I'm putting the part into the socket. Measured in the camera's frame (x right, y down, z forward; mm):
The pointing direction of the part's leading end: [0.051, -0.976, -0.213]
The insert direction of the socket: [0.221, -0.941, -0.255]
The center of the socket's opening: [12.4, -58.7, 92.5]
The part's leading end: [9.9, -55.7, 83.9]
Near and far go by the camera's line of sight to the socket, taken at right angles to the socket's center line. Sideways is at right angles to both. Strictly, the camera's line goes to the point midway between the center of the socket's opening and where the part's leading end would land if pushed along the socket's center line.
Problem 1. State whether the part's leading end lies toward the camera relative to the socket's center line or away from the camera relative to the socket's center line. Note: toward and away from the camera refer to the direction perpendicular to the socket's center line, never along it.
toward
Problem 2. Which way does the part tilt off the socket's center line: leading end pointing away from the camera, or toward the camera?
away
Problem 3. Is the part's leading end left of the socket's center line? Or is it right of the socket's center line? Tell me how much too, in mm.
left, 2.0 mm
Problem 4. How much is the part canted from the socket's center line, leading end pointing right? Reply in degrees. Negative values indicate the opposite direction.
-10
